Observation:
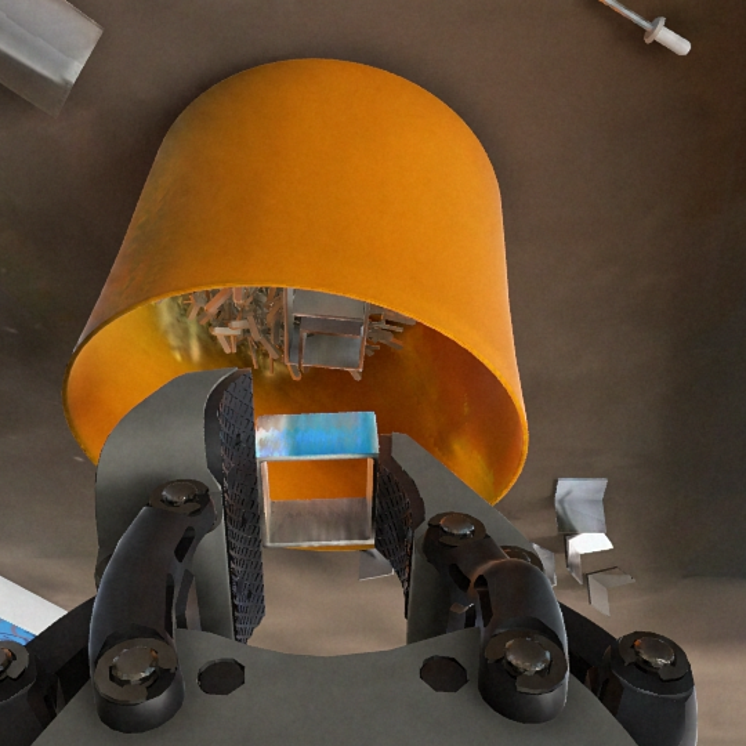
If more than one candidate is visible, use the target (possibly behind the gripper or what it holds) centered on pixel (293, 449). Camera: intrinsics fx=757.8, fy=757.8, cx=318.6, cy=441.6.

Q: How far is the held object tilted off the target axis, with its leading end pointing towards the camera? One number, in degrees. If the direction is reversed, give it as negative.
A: -18
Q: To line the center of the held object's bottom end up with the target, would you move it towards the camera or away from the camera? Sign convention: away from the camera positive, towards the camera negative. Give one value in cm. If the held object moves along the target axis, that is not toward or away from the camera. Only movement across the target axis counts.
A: +2.2
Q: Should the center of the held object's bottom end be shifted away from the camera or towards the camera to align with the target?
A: away
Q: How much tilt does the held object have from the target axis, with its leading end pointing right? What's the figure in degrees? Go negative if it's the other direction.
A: -5
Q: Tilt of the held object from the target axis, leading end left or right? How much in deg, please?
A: left, 5 degrees
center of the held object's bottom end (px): (317, 460)
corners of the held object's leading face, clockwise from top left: (256, 414), (374, 411), (371, 502), (264, 505)
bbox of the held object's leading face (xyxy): [256, 411, 374, 505]
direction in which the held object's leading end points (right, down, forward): [-0.02, -0.63, 0.78]
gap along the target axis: 1.7 cm
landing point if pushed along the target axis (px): (323, 401)
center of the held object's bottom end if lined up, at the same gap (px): (285, 505)
